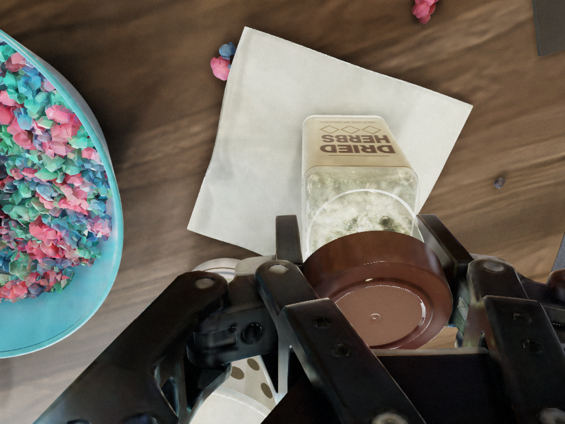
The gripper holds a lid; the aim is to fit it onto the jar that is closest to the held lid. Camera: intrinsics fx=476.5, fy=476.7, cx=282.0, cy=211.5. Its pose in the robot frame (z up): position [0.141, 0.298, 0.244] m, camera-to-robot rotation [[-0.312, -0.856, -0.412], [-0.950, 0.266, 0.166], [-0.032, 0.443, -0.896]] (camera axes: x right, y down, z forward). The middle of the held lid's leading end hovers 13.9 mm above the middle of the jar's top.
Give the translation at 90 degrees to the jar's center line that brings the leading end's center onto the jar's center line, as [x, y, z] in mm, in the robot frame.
[1.0, -1.8, 0.0]
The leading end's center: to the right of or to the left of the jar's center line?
left
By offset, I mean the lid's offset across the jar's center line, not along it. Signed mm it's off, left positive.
1.8 mm
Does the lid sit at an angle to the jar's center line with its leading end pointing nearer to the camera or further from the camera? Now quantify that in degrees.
13° nearer
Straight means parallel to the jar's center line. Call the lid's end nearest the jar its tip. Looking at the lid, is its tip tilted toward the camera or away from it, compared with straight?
toward
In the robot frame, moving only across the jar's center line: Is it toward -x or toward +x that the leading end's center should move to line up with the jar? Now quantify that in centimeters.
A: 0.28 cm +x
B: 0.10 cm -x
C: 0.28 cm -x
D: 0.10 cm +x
D
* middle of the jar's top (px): (367,256)
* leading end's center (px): (367,285)
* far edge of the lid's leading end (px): (378,329)
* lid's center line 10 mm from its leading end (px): (373,310)
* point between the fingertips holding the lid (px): (352,239)
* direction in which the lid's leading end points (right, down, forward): [-0.02, -0.63, 0.78]
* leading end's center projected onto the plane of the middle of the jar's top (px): (362,260)
